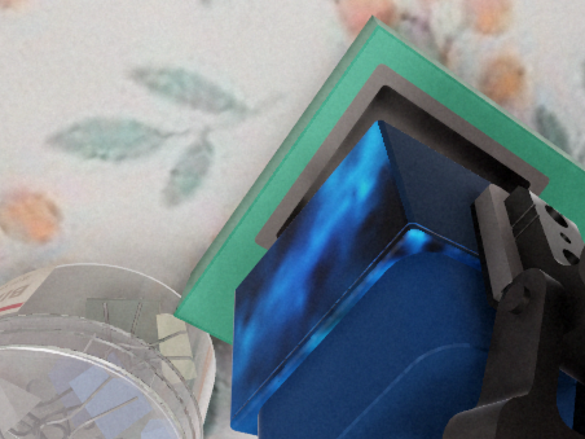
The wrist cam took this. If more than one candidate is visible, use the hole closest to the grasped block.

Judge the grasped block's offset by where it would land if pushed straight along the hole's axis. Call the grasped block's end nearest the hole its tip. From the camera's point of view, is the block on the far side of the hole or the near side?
The near side
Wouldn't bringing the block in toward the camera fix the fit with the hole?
No
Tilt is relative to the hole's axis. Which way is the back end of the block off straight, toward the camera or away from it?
Away from the camera, by 17°.
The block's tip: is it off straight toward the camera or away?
Toward, by 17°.
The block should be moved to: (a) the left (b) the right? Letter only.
b
